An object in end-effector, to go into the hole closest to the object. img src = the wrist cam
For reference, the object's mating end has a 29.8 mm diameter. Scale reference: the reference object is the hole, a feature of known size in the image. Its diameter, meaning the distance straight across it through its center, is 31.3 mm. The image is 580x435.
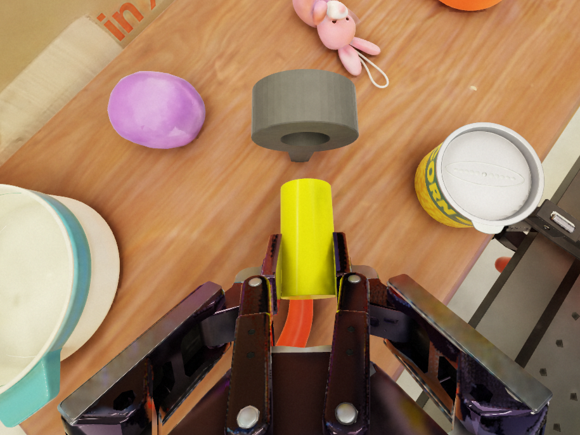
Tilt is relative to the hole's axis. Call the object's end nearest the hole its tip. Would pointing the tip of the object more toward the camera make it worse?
No
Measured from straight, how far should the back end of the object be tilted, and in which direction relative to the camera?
12.9°, away from the camera
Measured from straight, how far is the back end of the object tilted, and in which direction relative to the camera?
12.9°, toward the camera
